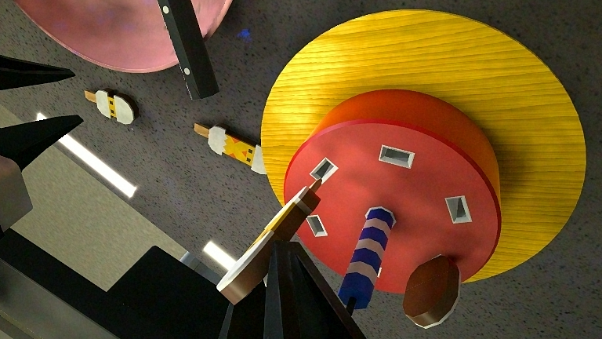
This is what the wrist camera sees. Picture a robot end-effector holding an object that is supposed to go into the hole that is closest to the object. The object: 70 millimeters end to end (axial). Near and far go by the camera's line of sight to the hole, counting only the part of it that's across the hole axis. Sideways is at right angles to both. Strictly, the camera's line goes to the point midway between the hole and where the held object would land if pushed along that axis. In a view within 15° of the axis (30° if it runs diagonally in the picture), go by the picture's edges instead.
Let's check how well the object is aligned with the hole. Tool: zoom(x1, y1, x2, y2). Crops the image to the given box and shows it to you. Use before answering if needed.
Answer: zoom(270, 120, 380, 230)
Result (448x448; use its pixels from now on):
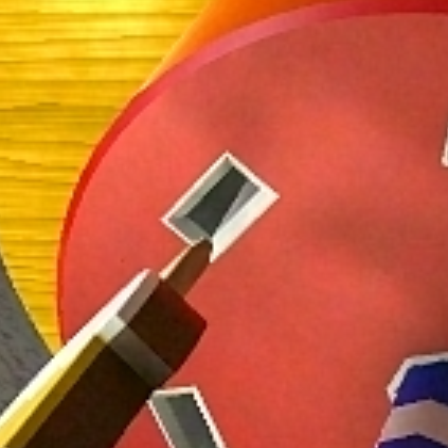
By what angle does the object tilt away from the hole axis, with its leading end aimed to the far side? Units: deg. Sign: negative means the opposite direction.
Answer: +2
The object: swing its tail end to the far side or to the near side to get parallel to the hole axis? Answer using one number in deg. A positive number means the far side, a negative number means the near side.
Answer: +2
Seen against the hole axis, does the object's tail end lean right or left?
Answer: left
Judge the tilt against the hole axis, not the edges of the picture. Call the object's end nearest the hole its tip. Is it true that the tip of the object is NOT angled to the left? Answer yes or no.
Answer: yes
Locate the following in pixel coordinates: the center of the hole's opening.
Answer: [218, 208]
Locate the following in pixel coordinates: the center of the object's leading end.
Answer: [190, 258]
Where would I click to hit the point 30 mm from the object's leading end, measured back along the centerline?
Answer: [72, 410]
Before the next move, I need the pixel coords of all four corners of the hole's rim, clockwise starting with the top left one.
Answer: [228, 162], [266, 195], [209, 252], [172, 220]
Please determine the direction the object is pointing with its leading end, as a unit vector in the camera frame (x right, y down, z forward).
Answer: [0.42, -0.46, 0.78]
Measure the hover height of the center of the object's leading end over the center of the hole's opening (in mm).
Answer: 11 mm
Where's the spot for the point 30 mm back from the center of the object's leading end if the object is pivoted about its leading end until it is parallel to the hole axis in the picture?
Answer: [86, 427]
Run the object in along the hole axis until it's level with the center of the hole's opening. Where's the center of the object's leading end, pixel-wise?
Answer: [221, 208]
